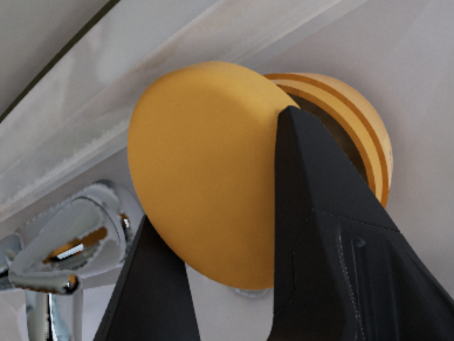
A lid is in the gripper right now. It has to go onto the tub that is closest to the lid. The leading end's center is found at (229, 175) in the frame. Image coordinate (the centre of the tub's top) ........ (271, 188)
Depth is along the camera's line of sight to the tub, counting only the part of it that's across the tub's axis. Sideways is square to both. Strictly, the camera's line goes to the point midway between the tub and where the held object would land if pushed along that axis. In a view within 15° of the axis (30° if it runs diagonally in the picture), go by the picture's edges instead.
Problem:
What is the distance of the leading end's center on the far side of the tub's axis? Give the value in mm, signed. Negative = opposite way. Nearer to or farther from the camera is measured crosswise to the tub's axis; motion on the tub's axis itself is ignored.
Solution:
+5.9
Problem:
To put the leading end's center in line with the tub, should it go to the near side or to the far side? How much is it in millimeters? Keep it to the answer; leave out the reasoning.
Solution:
Near side, 5.9 mm
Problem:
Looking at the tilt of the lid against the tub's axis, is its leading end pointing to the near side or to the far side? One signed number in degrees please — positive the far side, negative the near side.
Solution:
-10
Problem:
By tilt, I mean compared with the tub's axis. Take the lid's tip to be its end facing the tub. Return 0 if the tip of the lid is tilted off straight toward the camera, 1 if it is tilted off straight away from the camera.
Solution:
0
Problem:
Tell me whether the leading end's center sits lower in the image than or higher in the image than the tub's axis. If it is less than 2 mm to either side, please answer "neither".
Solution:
Higher
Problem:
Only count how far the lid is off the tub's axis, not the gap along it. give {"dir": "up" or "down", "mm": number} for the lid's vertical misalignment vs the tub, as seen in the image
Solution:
{"dir": "up", "mm": 11.3}
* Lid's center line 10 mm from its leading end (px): (209, 188)
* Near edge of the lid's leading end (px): (306, 114)
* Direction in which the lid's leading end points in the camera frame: [0.65, -0.28, 0.71]
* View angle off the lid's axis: 46°
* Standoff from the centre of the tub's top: 6.2 mm
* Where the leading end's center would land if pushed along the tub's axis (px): (239, 169)
